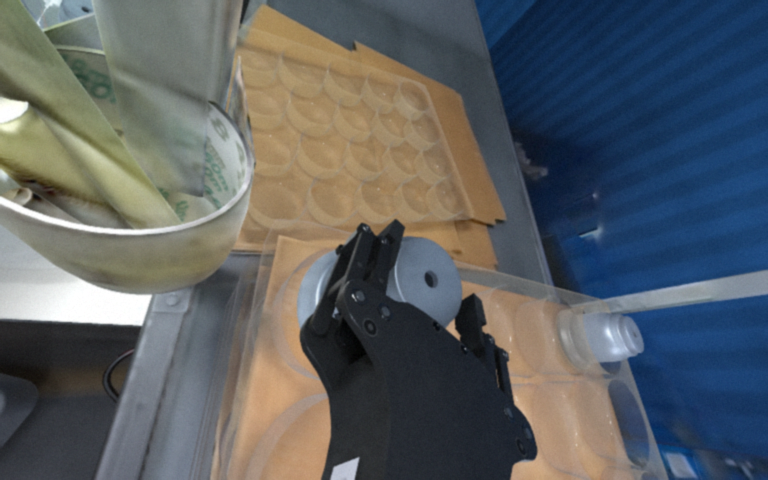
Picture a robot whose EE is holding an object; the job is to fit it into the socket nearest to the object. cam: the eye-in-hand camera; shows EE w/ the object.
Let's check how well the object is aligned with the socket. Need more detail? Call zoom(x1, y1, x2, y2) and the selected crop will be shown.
zoom(240, 180, 490, 430)
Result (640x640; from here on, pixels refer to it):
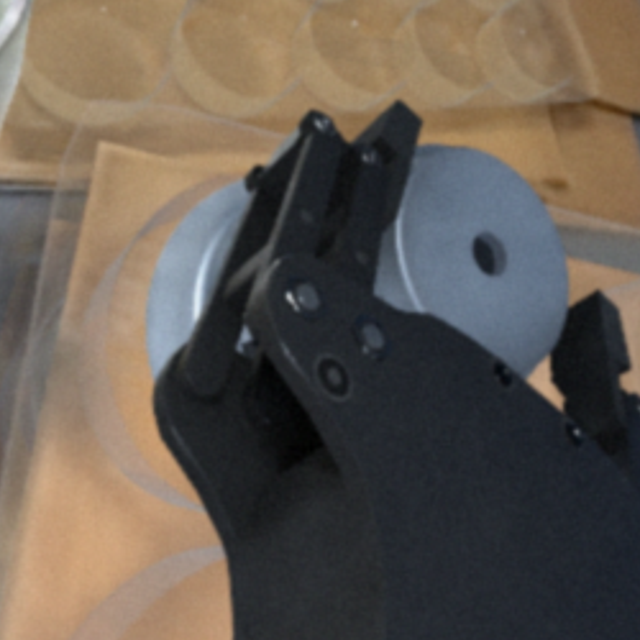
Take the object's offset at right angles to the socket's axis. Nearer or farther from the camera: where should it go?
nearer
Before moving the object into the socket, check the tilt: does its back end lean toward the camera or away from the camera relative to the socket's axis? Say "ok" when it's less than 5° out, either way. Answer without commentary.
ok
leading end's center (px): (298, 324)
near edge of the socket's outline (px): (111, 393)
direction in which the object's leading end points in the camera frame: [-0.56, 0.36, 0.75]
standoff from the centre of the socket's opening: 2 mm
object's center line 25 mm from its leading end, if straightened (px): (342, 307)
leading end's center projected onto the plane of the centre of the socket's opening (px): (295, 325)
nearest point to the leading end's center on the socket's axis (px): (286, 329)
